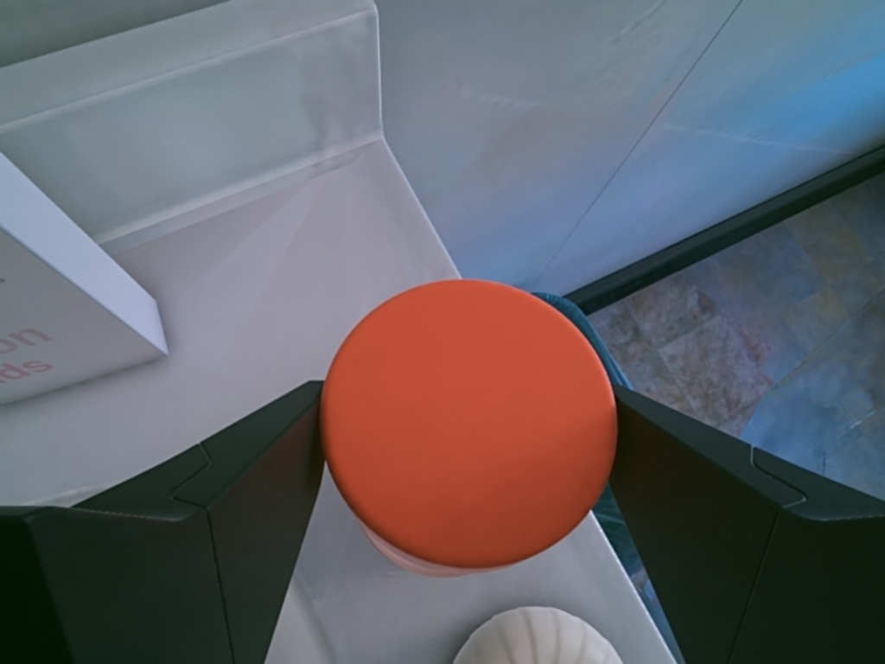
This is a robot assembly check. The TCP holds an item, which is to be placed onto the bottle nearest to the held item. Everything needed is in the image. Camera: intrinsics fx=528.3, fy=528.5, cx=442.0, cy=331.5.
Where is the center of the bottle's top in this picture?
x=445, y=478
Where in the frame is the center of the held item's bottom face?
x=462, y=430
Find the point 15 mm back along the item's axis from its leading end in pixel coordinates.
x=468, y=408
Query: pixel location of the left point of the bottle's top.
x=352, y=478
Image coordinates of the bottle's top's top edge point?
x=445, y=387
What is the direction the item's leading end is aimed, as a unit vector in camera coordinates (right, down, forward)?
[-0.04, 0.44, 0.90]
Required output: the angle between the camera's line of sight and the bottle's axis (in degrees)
6.4°
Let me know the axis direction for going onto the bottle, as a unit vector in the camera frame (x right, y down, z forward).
[-0.11, 0.28, 0.95]
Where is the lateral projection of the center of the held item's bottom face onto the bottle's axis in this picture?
x=462, y=476
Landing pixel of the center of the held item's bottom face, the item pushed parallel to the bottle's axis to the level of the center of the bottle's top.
x=446, y=442
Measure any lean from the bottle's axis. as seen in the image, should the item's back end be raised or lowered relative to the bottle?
it should be lowered.
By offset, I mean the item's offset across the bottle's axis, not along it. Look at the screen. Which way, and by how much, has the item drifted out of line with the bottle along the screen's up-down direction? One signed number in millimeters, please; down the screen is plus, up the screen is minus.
-9.5 mm
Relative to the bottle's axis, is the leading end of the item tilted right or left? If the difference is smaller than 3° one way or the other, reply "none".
Right
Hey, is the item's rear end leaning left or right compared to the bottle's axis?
Left
